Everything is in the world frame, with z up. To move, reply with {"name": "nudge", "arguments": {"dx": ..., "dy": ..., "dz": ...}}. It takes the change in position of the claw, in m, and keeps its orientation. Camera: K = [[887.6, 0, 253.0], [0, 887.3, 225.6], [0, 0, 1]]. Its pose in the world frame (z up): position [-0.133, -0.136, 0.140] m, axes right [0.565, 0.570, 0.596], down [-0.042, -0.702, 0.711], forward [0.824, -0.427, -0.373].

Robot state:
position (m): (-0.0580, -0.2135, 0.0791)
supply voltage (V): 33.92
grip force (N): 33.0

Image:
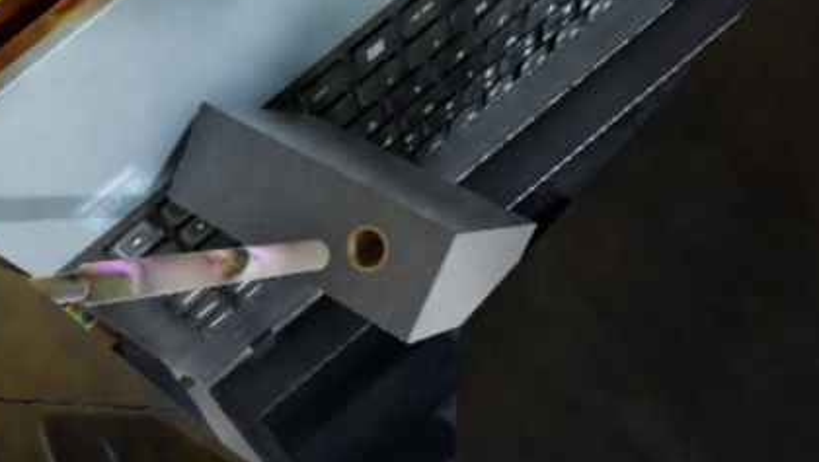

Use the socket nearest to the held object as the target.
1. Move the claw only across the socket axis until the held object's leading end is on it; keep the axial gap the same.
{"name": "nudge", "arguments": {"dx": 0.0000, "dy": 0.0045, "dz": 0.0036}}
